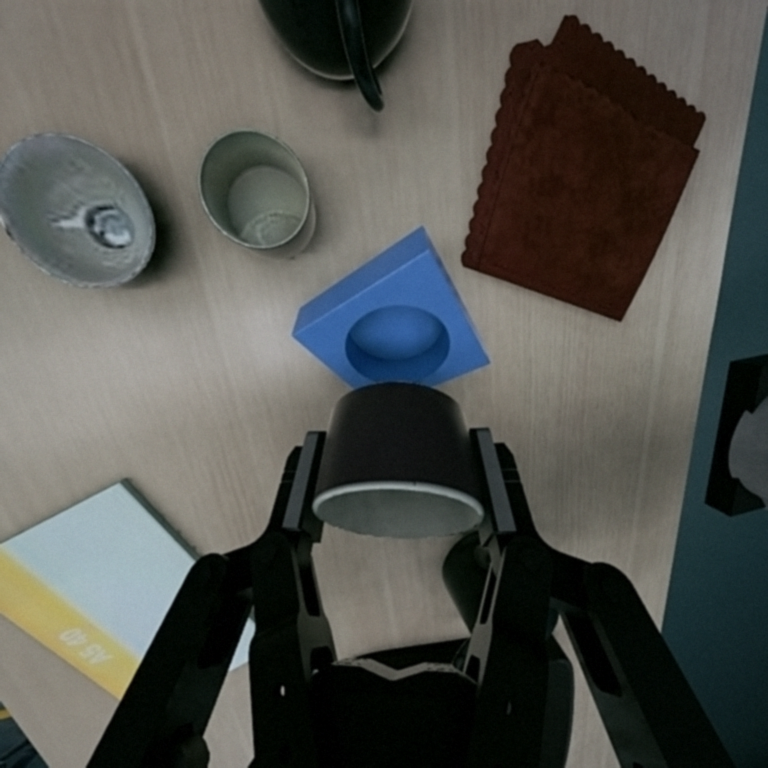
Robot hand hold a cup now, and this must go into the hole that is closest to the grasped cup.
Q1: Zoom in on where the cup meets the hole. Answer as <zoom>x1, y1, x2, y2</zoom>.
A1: <zoom>190, 120, 590, 520</zoom>
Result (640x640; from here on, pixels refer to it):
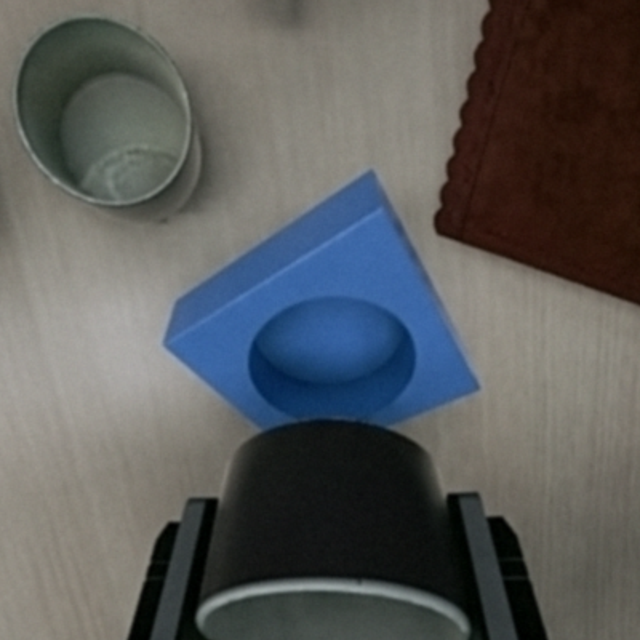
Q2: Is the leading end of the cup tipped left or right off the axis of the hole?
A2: right
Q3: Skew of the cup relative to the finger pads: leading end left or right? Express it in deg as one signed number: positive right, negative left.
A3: 0.5
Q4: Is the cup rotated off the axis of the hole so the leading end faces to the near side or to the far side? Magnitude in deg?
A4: 0.5 deg to the near side
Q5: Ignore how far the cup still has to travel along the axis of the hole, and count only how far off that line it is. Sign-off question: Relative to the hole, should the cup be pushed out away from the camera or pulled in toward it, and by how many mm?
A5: Out away from the camera, 9 mm
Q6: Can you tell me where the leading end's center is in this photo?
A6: [331, 480]
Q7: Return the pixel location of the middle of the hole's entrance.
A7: [331, 368]
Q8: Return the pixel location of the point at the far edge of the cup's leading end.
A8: [335, 528]
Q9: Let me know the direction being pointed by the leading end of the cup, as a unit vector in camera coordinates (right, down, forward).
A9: [0.05, -0.76, 0.65]
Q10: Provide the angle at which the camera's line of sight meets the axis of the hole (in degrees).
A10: 42.4
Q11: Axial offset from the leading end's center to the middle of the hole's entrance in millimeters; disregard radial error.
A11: 55 mm
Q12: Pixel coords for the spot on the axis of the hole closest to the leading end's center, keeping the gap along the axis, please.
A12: [340, 498]
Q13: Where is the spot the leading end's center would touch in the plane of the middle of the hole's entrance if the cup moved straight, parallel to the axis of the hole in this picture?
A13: [324, 349]
